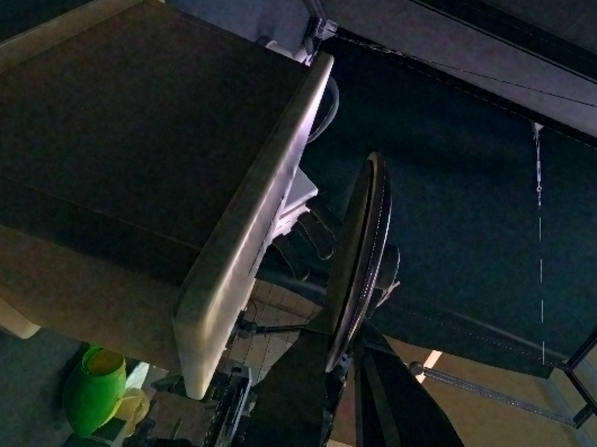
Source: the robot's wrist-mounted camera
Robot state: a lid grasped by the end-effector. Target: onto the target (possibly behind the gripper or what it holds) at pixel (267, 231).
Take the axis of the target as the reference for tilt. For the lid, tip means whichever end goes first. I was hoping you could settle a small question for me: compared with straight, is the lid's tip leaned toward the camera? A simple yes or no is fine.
No

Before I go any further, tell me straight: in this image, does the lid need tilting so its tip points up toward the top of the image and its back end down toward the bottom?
Yes

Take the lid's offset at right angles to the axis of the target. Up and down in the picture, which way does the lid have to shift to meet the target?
Down

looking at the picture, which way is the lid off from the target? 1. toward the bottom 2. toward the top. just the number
2

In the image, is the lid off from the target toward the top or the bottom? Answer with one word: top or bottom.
top
